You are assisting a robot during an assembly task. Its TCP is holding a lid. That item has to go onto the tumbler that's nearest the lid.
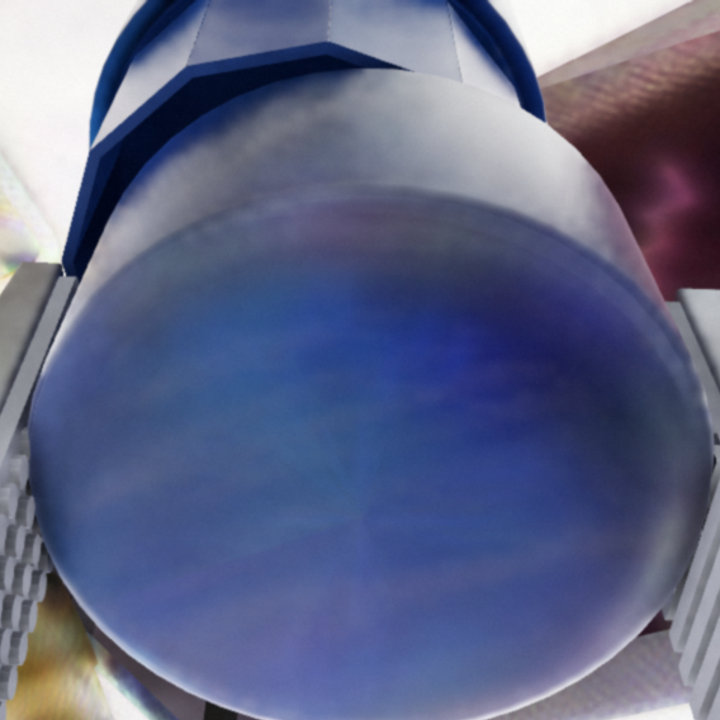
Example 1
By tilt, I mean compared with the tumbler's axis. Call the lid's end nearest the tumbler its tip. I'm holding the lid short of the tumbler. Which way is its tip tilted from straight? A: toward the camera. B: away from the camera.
B

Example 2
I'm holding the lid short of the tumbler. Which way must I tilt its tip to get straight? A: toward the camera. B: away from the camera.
A

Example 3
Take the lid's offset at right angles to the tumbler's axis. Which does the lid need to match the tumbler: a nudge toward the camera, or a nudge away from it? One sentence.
It needs a nudge toward the camera.

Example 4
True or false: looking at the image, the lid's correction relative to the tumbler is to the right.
False

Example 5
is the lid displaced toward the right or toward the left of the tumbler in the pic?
toward the right

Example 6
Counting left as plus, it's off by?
-7 mm
